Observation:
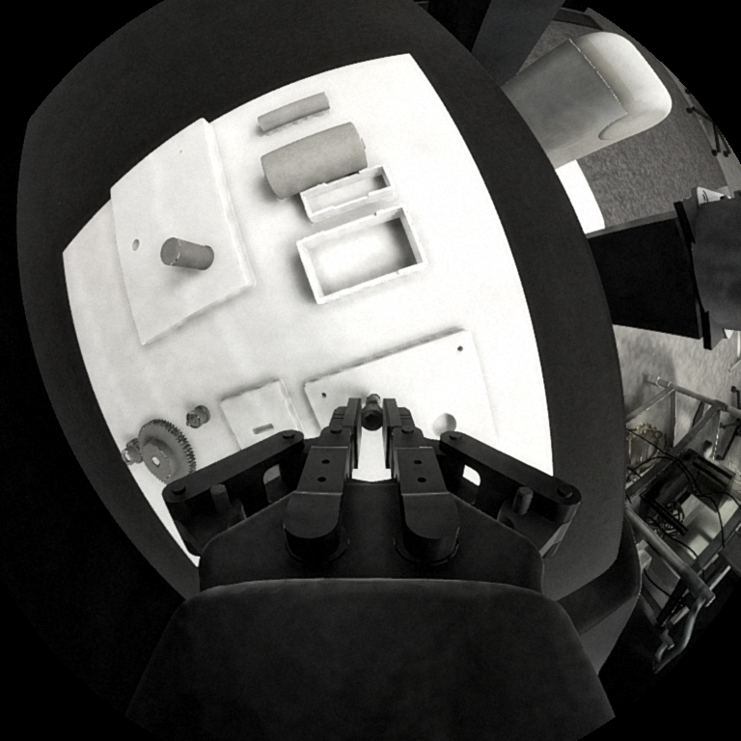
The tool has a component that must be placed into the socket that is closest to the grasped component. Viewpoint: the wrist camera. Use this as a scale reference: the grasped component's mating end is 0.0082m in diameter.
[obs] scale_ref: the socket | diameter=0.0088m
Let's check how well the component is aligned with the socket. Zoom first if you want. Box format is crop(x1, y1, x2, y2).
crop(310, 350, 410, 450)
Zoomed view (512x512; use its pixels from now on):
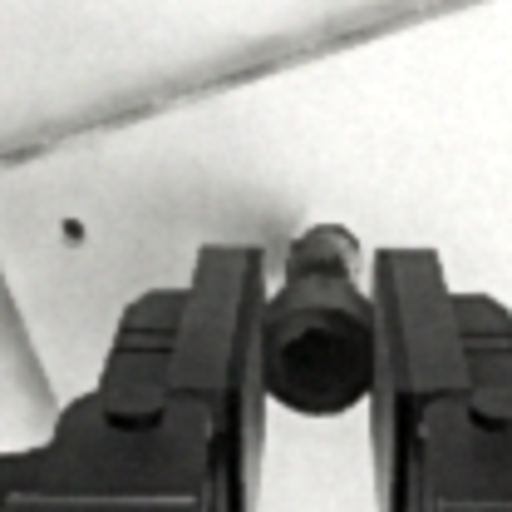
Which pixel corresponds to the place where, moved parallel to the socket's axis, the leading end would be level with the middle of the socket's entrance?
(323, 245)
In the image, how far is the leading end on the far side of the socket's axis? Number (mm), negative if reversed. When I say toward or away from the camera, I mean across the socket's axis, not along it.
-1.6
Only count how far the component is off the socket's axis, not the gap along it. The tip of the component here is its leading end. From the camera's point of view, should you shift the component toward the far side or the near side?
The far side
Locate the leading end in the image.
(322, 260)
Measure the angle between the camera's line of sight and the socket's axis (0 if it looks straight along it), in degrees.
18.4
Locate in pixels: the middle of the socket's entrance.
(325, 257)
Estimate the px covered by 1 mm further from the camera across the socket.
7.8
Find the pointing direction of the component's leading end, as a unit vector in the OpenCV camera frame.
[0.03, -0.27, 0.96]
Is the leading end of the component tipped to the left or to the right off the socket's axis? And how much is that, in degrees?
0.2° left
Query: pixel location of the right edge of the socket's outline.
(362, 259)
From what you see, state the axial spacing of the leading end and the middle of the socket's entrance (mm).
5.9
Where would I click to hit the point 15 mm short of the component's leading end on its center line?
(320, 310)
